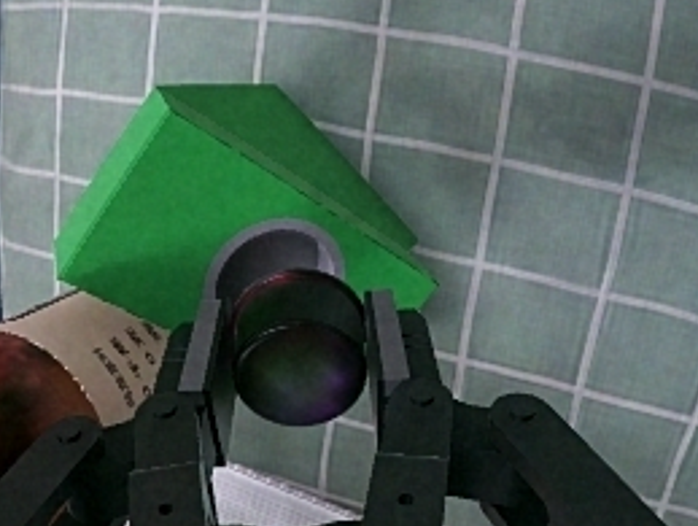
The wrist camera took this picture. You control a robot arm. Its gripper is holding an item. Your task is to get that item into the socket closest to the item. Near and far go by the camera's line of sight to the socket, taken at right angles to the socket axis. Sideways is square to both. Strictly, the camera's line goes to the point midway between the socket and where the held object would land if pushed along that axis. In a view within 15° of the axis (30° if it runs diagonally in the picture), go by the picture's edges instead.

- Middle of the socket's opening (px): (275, 285)
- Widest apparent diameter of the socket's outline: 124 px
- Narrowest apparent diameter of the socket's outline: 102 px
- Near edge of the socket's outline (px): (248, 240)
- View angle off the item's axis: 35°
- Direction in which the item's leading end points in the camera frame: [0.01, -0.59, 0.80]
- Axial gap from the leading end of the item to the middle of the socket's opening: 31.7 mm
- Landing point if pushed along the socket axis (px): (262, 266)
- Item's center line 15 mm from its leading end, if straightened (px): (320, 361)
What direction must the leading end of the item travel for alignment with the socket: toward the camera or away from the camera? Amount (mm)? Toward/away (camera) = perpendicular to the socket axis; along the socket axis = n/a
8.0 mm away
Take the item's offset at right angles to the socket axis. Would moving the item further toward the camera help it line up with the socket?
No
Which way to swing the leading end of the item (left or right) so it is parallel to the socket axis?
Left
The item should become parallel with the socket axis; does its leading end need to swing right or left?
Left
